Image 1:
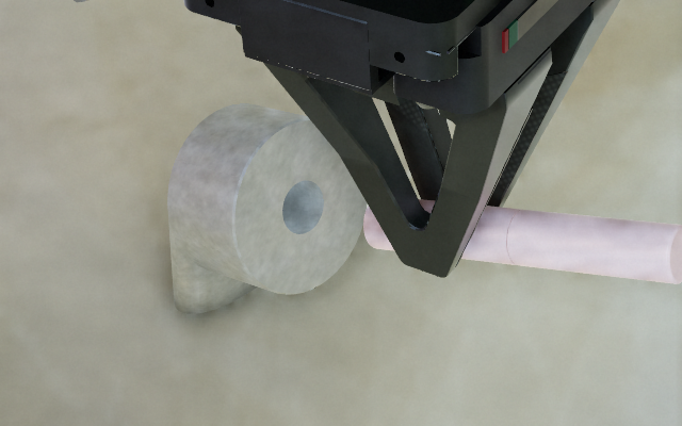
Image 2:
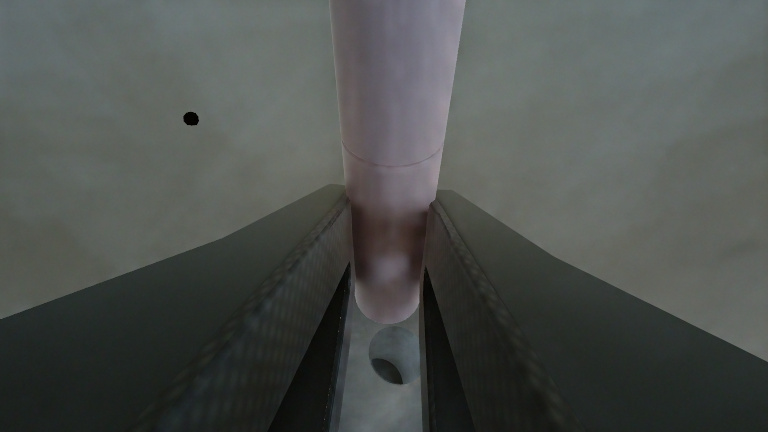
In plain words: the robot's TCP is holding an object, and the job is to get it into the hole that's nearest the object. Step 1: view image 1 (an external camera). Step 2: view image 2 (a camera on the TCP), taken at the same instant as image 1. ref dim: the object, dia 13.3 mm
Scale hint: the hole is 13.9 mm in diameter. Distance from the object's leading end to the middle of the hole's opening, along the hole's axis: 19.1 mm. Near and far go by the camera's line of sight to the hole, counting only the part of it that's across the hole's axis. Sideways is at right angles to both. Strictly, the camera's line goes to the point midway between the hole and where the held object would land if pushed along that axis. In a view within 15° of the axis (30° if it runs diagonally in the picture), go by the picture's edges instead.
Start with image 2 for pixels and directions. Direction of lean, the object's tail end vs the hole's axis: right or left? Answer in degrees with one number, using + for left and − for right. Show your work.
Leading end at (387, 295)
50 mm back along its center line: (394, 73)
If it were straight, that would be at (483, 86)
The difference has a component of 81.6 px left
At about 8.69 px/mm, that's 81.6 / 8.69 = 9.4 mm
Its tail end leans asin(9.4 / 50) = 11° that way, so its leading end points right
So: 11
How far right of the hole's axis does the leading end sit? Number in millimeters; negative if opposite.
-8.1
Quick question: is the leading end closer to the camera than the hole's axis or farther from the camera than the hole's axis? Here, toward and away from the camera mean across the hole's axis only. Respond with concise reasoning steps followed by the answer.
Image 2: leading end at (387, 295), hole at (397, 354)
Image 1: leading end at (377, 222), hole at (303, 207)
Let g be the gap along the axis, d the offset away from image 2's camera, and s the offset to the right in image 2
s ≈ -8.1 mm
In image 2 it looks 8.4 mm out along the axis: 0.42 g + 0.9 d + 0.08 s = 8.4
In image 1 it looks 18.9 mm out along the axis: 0.68 g + 0.23 d - 0.69 s = 18.9
Solving: g = 19.2 mm, d = 1.1 mm
So: Farther
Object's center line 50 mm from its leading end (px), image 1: (551, 240)
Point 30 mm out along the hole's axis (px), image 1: (384, 229)
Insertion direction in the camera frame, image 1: [-0.67, -0.18, 0.72]
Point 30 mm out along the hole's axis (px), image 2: (436, 293)
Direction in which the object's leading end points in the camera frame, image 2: [-0.01, 0.65, 0.76]
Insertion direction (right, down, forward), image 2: [-0.21, 0.62, 0.76]
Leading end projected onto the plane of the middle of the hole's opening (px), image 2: (370, 332)
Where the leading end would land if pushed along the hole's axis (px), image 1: (326, 208)
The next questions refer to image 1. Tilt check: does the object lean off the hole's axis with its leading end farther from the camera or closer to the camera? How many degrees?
Closer, 9°
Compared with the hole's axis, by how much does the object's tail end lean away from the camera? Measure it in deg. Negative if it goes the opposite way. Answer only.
9
